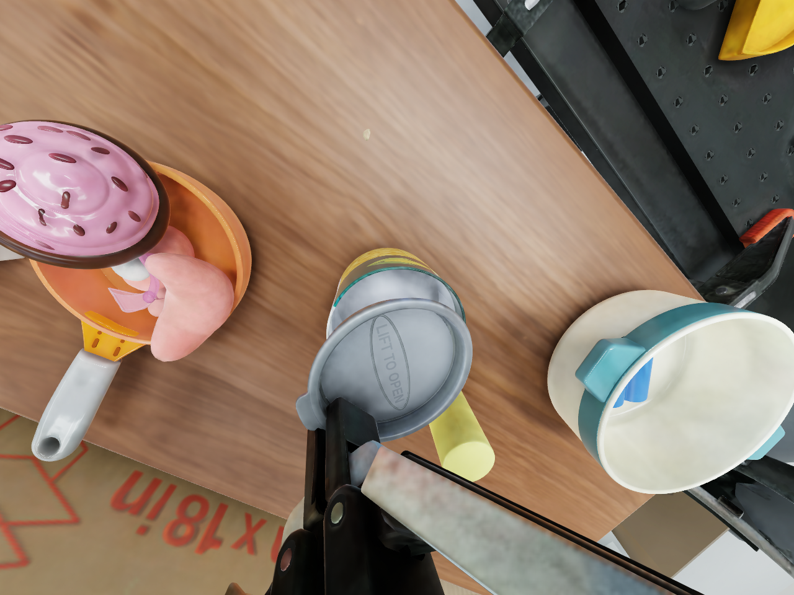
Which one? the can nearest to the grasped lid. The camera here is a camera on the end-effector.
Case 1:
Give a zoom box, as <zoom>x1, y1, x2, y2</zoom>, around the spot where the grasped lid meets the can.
<zoom>220, 210, 510, 500</zoom>
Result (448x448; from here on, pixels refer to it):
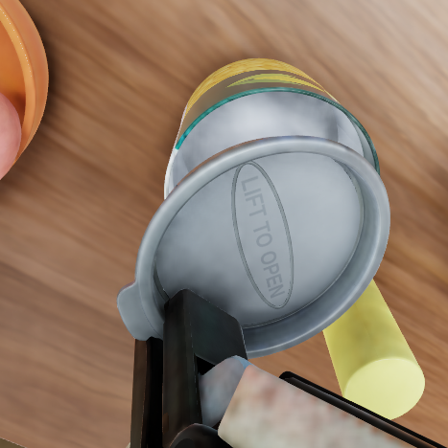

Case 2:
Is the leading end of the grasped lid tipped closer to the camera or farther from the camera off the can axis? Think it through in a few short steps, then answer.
Leading end at (264, 238)
10 mm back along its center line: (276, 262)
If it were straight, that would be at (268, 260)
The difference has a component of 4.5 px farther from the camera
At about 3.47 px/mm, that's 4.5 / 3.47 = 1.3 mm
Its rear end leans asin(1.3 / 10) = 7° that way, so its leading end points closer to the camera
=> Closer

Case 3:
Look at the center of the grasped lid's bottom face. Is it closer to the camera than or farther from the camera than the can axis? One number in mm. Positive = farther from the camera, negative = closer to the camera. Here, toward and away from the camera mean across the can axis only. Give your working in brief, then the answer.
Leading end at (264, 238), can at (275, 192)
Gap along the axis ≈ 16.4 mm
Pushed straight on, it lands at (258, 209)
Its miss has a component of 12.7 px farther from the camera
Scale that way ≈ 2.99 px/mm
Offset = 12.7 / 2.99 = 4.2 mm
=> 4.2

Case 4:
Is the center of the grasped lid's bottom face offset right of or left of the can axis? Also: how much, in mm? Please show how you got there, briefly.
Leading end at (264, 238), can at (275, 192)
Gap along the axis ≈ 16.4 mm
Pushed straight on, it lands at (258, 209)
Its miss has a component of 19.3 px left
Scale that way ≈ 3.35 px/mm
Offset = 19.3 / 3.35 = 5.8 mm
=> Left, 5.8 mm

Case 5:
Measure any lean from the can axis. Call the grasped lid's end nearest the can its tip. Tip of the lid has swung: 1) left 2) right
1

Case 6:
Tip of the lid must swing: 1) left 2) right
2

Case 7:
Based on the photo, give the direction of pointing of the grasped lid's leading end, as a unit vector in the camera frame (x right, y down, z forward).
[-0.32, -0.38, 0.87]

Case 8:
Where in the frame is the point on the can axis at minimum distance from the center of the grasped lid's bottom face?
(282, 220)
